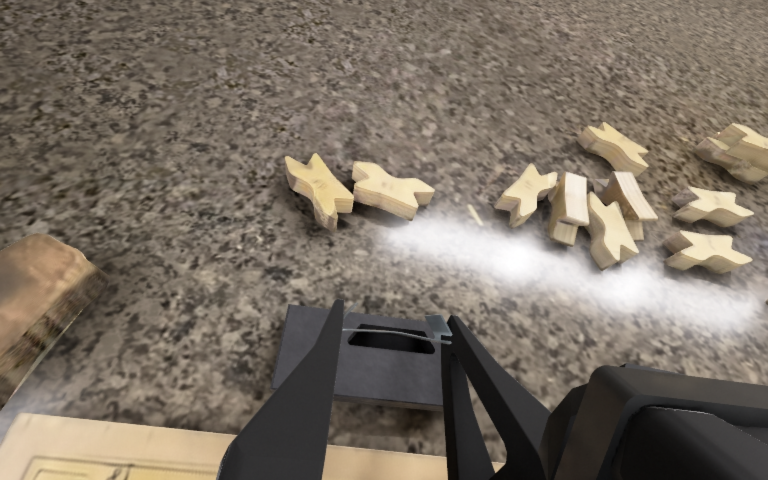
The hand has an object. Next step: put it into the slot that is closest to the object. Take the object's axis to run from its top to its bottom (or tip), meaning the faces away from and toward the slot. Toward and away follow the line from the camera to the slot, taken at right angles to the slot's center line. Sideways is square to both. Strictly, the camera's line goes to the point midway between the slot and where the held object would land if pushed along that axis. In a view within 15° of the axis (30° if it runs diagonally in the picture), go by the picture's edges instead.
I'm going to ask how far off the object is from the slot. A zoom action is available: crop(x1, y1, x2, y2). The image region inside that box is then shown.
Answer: crop(270, 230, 470, 430)
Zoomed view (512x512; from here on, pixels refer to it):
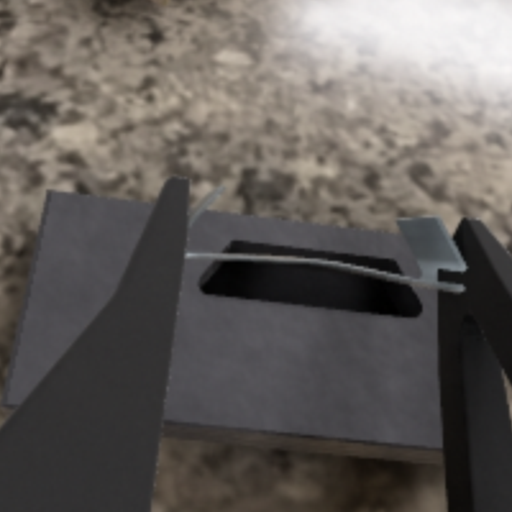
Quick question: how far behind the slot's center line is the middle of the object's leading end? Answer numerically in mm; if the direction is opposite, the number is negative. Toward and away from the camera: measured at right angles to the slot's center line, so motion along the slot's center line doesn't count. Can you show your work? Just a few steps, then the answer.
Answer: Bottom at [301, 237], slot at [312, 277]
Gap along the axis ≈ 33.5 mm
Pushed straight in, it lands at [273, 289]
Its miss has a component of 31.3 px toward the viewer
Scale that way ≈ 4.69 px/mm
Offset = 31.3 / 4.69 = 6.7 mm
Answer: -6.7
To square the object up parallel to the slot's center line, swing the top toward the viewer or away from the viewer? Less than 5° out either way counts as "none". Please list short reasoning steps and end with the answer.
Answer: Bottom at [301, 237]
20 mm back along its center line: [324, 237]
If it were straight, that would be at [322, 197]
The difference has a component of 30.4 px toward the viewer
At about 5.94 px/mm, that's 30.4 / 5.94 = 5.1 mm
Its top leans asin(5.1 / 20) = 15° that way, so its bottom points away from the viewer
Answer: away
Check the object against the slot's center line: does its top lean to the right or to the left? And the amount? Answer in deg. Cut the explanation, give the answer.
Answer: 10° right
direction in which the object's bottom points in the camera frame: [-0.18, 0.22, 0.96]
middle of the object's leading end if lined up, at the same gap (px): [346, 224]
